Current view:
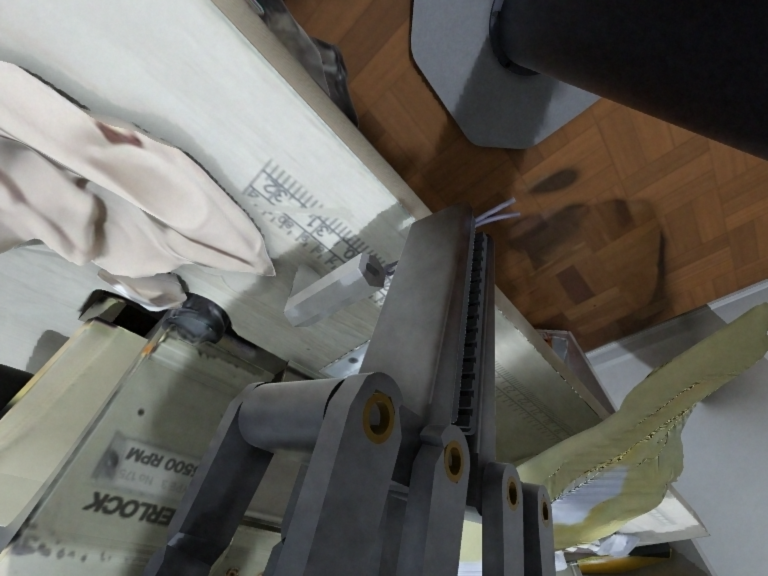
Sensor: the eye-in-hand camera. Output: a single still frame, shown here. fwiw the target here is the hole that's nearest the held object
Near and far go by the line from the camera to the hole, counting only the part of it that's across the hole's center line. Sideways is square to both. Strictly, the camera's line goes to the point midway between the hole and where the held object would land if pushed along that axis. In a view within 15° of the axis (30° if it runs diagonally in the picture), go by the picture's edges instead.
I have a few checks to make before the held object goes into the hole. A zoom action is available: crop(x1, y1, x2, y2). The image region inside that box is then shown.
crop(310, 230, 410, 330)
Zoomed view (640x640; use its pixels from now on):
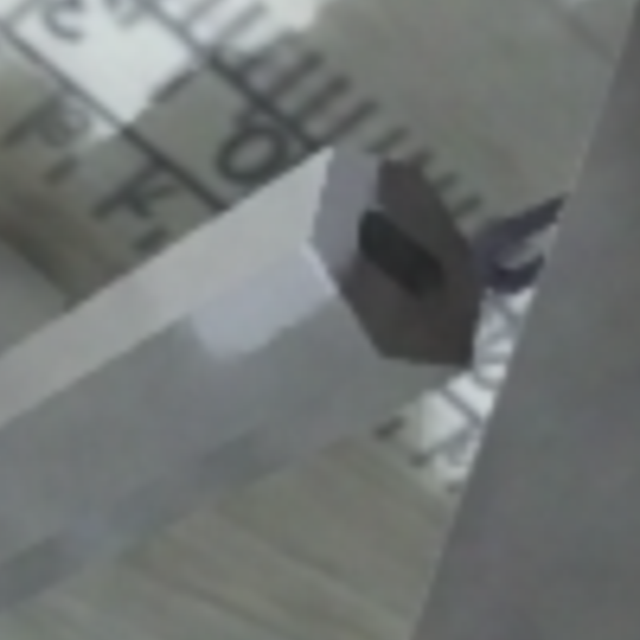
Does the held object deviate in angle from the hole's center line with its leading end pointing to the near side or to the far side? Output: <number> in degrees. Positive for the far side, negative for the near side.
-7
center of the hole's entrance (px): (402, 258)
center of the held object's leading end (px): (478, 277)
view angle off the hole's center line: 54°
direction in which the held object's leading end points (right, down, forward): [-0.78, 0.40, 0.49]
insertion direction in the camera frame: [-0.72, 0.37, 0.59]
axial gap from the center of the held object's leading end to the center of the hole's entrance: 3.9 mm
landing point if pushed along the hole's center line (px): (431, 303)
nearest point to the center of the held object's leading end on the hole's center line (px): (449, 232)
